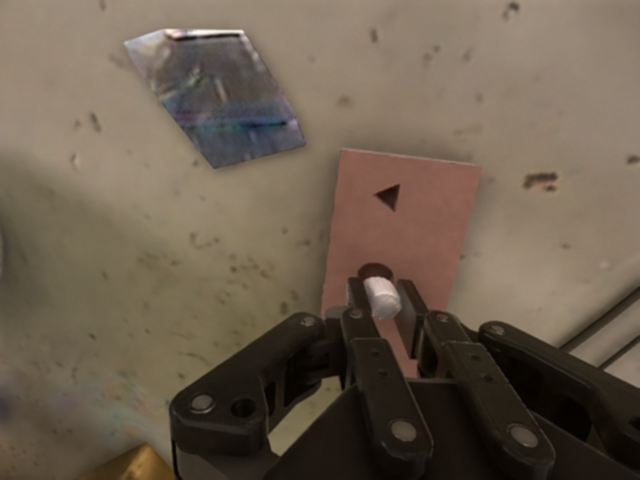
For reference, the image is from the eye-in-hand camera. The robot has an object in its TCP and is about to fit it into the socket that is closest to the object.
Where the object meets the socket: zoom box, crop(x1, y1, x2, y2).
crop(320, 250, 420, 350)
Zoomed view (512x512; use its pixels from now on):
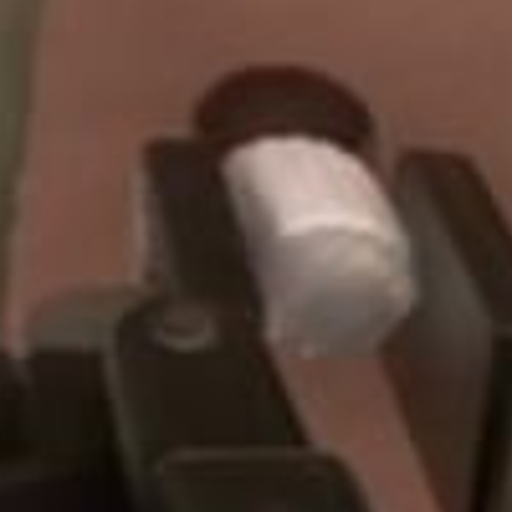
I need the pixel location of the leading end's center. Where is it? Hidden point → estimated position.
(286, 211)
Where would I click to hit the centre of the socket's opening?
(282, 141)
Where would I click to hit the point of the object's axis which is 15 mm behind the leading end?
(326, 283)
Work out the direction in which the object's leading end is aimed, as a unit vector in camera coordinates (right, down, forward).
[-0.08, -0.29, 0.95]
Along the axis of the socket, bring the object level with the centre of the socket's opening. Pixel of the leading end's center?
(281, 138)
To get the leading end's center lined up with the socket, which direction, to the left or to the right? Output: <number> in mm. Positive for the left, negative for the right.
0.0
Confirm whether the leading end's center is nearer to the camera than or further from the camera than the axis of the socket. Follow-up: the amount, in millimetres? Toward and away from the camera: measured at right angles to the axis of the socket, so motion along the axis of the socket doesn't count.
Nearer, 0.3 mm
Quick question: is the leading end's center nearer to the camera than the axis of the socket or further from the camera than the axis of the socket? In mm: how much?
Nearer, 0.3 mm
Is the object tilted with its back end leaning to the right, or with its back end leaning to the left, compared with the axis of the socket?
Right
